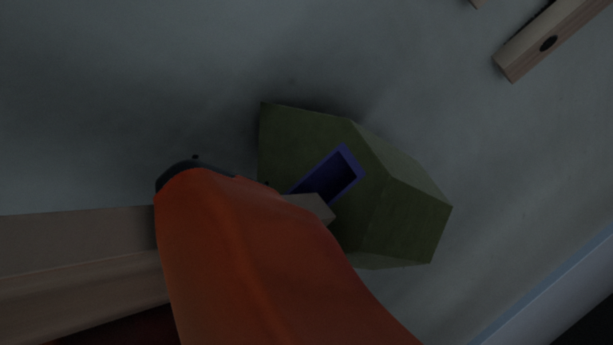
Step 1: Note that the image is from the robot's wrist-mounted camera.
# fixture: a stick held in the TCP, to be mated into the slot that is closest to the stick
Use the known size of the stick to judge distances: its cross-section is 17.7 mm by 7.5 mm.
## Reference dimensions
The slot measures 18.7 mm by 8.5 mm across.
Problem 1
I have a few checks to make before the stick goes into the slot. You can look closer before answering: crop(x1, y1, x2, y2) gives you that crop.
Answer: crop(180, 55, 470, 345)
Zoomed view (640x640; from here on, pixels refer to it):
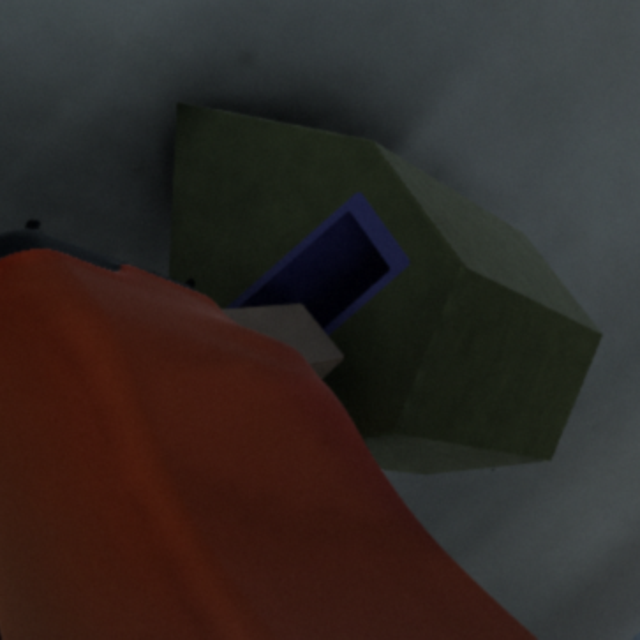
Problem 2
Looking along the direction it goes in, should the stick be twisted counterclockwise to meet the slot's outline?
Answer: No.
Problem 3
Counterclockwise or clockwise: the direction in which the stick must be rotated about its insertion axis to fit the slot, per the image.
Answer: clockwise
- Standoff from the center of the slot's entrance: 4.0 mm
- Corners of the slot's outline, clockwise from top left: (223, 320), (349, 209), (391, 270), (261, 381)
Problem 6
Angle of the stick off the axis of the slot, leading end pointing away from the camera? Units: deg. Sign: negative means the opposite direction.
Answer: 8
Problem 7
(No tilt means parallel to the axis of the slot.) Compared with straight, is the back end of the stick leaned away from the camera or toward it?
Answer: Toward the camera
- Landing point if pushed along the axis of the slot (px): (284, 388)
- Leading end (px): (265, 385)
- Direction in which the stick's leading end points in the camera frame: [0.40, 0.00, 0.91]
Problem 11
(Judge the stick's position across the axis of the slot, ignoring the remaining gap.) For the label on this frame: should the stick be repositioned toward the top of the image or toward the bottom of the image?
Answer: Top
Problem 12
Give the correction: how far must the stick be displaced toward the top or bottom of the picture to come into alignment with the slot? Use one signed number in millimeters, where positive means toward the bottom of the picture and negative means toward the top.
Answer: -10.0 mm
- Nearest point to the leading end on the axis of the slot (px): (286, 289)
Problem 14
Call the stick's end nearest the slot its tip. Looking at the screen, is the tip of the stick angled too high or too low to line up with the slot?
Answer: Too high
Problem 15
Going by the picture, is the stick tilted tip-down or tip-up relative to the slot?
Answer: tip-up
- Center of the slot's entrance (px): (305, 296)
